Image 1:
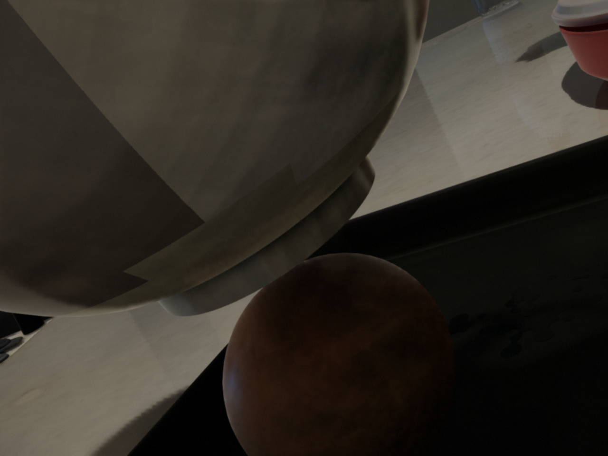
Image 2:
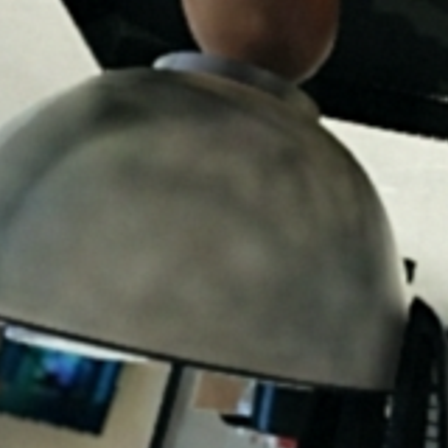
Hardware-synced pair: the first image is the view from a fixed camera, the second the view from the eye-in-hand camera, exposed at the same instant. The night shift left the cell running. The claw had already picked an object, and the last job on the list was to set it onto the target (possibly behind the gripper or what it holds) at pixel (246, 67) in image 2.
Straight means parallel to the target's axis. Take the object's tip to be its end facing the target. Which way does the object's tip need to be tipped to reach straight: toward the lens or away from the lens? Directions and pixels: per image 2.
Away from the lens, by 9°.
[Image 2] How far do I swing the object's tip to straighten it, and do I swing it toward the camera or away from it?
9°, away from the camera
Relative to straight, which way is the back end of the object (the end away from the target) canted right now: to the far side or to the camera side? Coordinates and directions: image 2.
Far side
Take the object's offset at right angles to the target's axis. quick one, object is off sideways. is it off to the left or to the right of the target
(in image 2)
to the right
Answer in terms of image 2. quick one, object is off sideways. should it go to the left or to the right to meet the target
to the left
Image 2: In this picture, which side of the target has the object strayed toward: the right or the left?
It has strayed toward the right.
